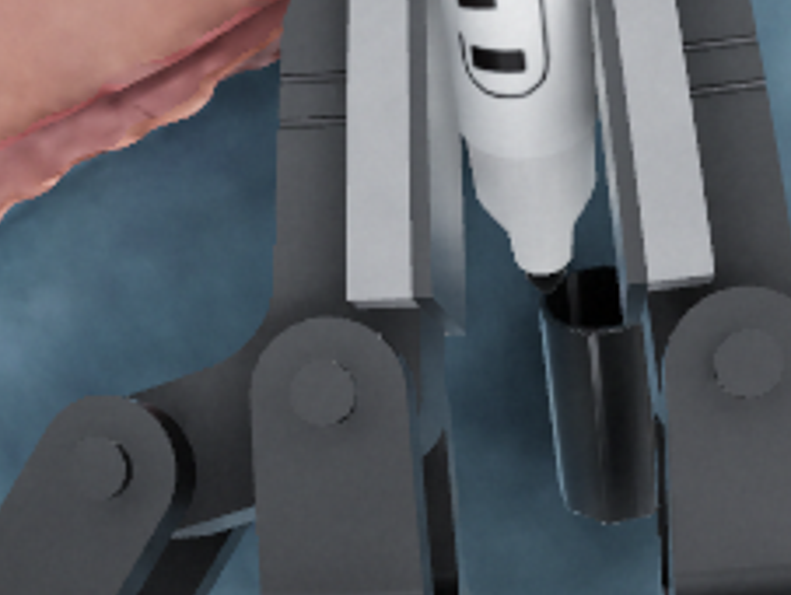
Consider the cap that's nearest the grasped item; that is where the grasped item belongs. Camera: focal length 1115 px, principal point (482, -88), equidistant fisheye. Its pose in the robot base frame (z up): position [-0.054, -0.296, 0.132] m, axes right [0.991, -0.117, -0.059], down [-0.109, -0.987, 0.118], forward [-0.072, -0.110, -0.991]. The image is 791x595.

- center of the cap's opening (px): (600, 296)
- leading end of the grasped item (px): (547, 289)
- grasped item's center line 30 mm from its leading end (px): (524, 84)
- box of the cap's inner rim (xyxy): [545, 267, 655, 327]
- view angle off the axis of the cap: 57°
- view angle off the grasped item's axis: 43°
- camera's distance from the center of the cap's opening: 13.4 cm
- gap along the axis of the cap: 3.1 mm
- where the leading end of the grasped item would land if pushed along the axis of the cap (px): (549, 310)
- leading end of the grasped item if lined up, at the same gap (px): (598, 274)
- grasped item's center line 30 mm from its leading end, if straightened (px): (517, 49)
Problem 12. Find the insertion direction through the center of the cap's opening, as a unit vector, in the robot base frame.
[0.00, -0.99, -0.12]
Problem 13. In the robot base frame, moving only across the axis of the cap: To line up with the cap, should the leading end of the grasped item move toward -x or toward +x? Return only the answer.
+x
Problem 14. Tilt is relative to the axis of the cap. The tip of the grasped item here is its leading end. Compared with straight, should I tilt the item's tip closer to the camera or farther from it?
Closer to the camera.
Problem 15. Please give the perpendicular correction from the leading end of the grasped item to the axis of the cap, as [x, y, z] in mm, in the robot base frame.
[6.1, 0.3, -2.1]
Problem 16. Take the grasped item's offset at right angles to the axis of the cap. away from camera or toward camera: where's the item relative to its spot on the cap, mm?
toward camera, 1.9 mm
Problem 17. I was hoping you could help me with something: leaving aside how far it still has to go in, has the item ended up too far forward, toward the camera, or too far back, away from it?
forward
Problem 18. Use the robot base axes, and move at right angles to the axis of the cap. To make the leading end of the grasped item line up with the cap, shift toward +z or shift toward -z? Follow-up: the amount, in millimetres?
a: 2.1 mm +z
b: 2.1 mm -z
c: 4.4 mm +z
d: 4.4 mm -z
b
